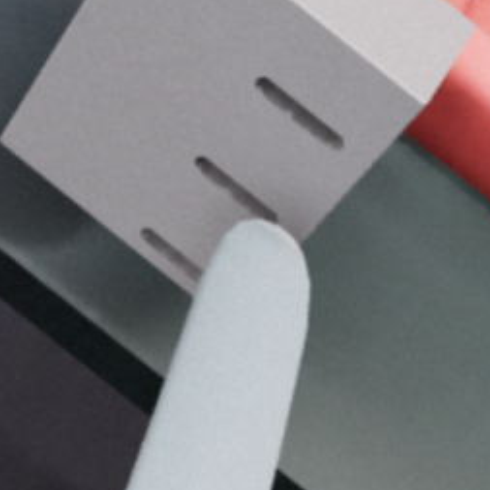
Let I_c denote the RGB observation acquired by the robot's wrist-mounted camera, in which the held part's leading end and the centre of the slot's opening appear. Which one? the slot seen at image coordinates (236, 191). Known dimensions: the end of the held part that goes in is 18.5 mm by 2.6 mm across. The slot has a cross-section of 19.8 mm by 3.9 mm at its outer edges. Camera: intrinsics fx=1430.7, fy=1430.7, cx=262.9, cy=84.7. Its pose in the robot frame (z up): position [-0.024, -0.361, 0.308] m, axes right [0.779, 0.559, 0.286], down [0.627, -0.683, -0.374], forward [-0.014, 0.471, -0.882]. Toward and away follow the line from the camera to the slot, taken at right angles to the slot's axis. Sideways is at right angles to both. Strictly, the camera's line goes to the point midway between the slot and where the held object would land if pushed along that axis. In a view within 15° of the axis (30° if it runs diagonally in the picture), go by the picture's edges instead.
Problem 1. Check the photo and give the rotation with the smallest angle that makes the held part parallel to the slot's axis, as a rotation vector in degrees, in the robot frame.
[11, -4, -9]
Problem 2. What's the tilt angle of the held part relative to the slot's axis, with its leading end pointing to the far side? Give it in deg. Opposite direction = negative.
10.3
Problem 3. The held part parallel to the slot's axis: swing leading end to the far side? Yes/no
no
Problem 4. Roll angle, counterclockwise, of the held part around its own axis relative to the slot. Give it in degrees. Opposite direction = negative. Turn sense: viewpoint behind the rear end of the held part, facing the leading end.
2.3
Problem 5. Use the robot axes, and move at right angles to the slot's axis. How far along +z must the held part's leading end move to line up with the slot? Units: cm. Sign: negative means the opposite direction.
-0.33
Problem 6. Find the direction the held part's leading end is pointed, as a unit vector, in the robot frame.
[-0.17, 0.81, -0.56]
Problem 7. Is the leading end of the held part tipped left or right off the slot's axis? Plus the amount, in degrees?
10.6° left
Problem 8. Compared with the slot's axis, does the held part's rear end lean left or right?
right
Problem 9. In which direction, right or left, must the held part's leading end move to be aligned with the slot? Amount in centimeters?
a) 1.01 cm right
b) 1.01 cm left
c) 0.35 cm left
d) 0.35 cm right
b
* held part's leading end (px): x=274, y=229
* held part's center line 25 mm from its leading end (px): x=252, y=309
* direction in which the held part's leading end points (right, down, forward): [0.16, -0.46, 0.88]
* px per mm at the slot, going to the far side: 3.9
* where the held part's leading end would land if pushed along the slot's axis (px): x=286, y=213
